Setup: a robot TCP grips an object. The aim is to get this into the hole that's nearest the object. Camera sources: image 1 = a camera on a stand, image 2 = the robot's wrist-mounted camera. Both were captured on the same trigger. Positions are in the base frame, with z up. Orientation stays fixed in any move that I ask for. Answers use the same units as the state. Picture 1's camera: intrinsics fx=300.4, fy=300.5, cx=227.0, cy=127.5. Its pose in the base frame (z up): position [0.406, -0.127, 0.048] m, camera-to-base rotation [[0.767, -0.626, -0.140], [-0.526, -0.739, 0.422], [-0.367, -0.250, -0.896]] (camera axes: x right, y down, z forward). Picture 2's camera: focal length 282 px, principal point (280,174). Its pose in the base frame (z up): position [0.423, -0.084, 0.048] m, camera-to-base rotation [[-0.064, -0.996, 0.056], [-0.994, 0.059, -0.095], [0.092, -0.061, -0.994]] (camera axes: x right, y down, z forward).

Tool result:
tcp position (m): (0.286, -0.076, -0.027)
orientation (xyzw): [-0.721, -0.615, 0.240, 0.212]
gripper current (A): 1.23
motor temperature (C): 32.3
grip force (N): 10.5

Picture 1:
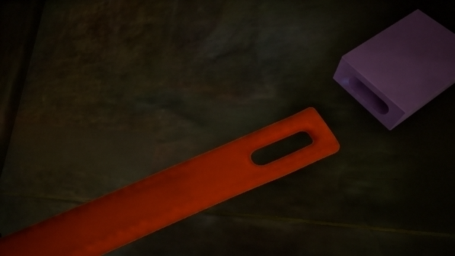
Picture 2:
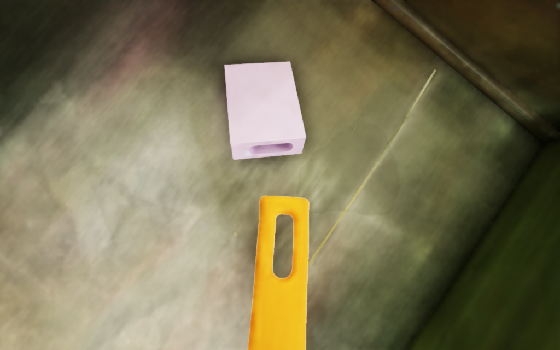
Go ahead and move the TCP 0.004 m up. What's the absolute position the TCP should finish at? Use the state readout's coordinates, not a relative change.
(0.286, -0.076, -0.023)

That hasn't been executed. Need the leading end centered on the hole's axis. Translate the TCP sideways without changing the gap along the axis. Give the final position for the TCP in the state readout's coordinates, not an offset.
(0.284, -0.074, -0.031)

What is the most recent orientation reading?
[-0.721, -0.615, 0.240, 0.212]
